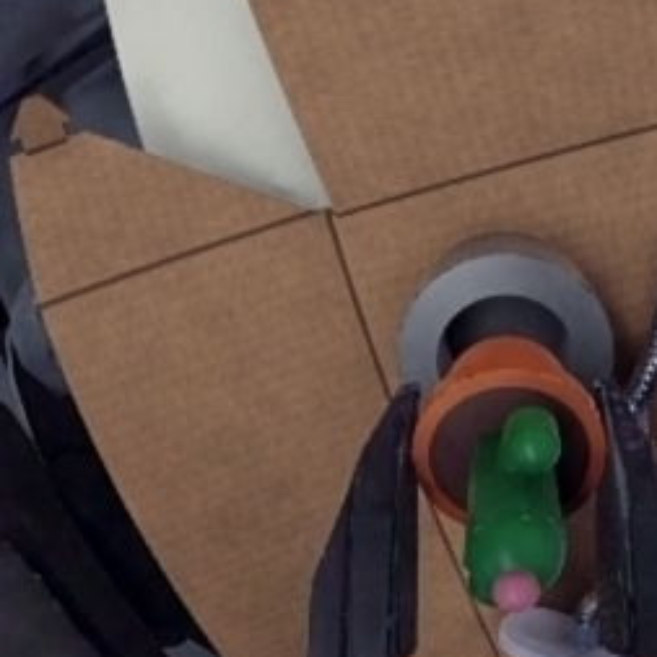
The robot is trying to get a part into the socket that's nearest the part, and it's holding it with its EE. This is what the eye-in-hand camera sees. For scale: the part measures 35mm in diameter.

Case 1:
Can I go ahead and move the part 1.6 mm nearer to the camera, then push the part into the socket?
Not yet. That move goes the wrong way. Shift the part 1.6 mm further from the camera. Then guide it straight in.
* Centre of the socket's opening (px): [505, 361]
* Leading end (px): [506, 392]
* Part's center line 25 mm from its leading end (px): [509, 448]
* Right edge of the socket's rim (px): [574, 358]
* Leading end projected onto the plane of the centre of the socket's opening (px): [505, 355]
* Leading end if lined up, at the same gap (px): [507, 399]
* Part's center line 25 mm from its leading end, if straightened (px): [508, 447]
